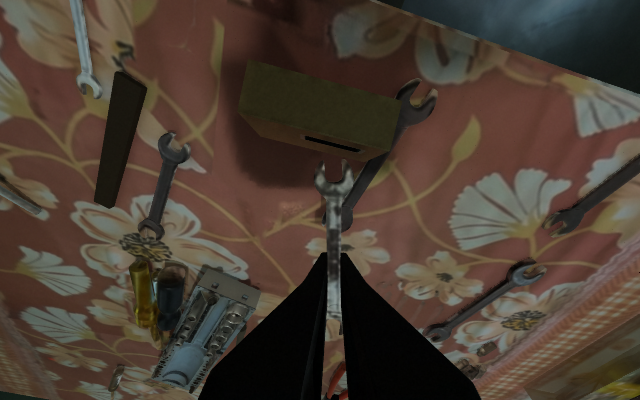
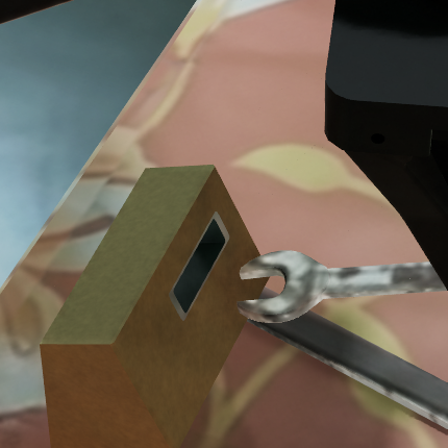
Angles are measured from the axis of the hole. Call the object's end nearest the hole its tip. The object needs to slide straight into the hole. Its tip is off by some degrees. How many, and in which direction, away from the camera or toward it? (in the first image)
11 degrees, toward the camera.
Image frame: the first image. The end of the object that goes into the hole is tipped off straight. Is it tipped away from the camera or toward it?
toward
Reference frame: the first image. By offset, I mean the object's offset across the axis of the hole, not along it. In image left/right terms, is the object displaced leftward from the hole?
No
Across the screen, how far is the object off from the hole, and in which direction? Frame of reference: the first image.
2 mm to the right
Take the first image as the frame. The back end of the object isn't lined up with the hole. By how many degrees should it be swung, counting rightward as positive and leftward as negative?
-13°
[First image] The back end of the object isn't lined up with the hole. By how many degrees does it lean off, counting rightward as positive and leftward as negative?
+13°
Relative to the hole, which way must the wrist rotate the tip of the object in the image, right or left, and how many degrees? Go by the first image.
Right, 13 degrees
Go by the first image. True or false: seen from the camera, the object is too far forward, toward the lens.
False
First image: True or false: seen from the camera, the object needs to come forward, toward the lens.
True
